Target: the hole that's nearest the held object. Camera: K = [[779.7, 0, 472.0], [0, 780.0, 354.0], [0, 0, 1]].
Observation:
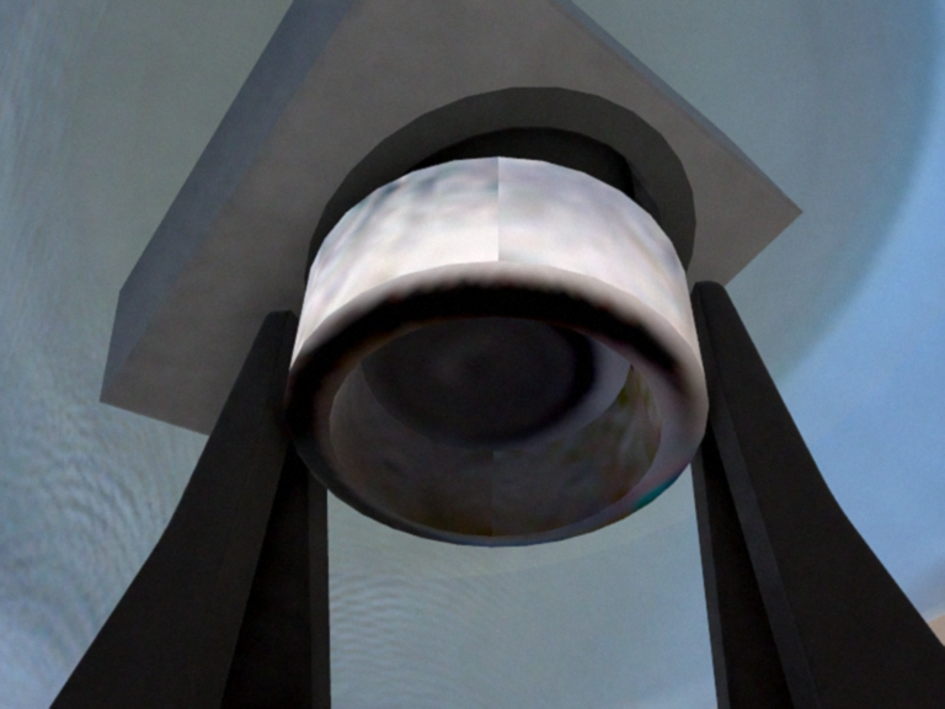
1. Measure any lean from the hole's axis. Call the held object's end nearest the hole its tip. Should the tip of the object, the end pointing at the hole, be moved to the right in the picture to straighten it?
No
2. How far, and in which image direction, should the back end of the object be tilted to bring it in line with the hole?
14° to the right
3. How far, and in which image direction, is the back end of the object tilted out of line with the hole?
14° to the left
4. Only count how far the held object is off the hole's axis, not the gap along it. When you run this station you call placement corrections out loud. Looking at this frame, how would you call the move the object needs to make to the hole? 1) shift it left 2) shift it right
2
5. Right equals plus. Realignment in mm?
4.5 mm
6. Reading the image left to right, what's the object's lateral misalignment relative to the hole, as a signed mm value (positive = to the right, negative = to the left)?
-4.5 mm
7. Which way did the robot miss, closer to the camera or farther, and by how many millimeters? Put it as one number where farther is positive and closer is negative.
-8.8 mm
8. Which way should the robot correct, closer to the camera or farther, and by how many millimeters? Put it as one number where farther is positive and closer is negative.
+8.8 mm
